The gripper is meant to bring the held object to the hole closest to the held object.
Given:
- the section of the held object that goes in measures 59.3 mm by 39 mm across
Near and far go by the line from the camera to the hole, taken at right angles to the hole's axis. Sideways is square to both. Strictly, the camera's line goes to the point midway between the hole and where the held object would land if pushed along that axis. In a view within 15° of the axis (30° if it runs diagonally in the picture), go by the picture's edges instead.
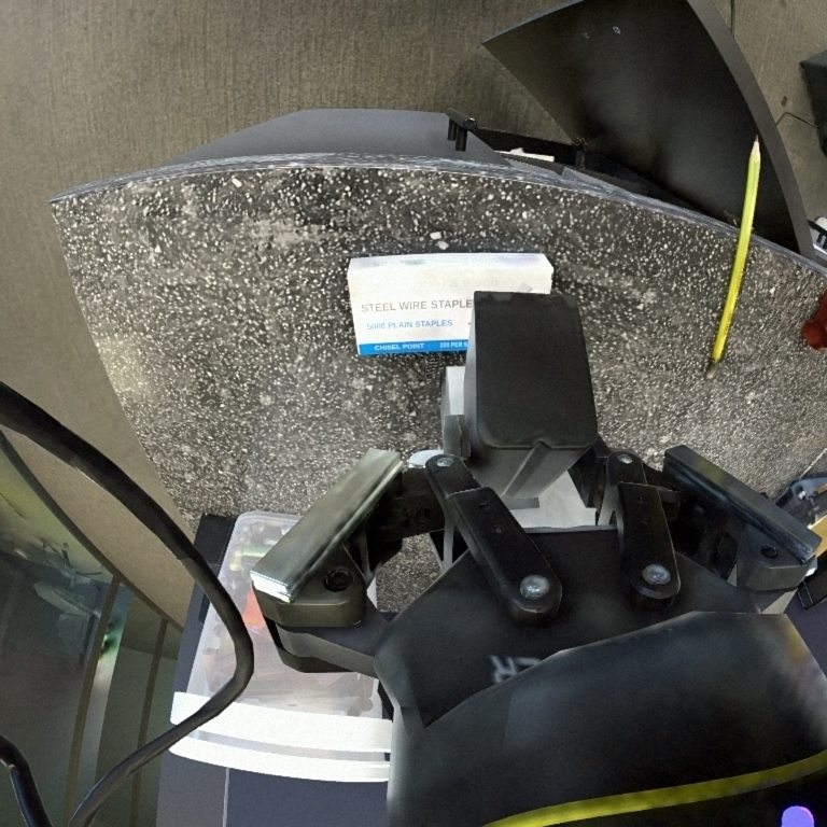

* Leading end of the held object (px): (503, 438)
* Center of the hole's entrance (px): (511, 454)
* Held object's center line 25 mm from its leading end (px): (512, 417)
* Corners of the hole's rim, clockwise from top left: (468, 406), (539, 404), (556, 507), (478, 512)
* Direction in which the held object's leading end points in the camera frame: [0.05, 0.39, 0.92]
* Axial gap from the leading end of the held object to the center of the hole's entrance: 19 mm
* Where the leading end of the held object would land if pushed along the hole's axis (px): (498, 456)
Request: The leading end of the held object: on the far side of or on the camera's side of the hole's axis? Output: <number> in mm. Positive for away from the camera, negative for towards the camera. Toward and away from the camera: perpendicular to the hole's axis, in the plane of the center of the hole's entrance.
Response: -3
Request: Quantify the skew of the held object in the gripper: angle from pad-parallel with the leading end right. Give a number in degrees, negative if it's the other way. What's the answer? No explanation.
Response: 0
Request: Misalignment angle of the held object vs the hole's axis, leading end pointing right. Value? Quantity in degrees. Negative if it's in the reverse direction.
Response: -3
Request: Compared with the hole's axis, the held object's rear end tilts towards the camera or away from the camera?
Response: Towards
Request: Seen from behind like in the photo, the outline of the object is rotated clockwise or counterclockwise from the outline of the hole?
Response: clockwise
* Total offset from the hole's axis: 7 mm
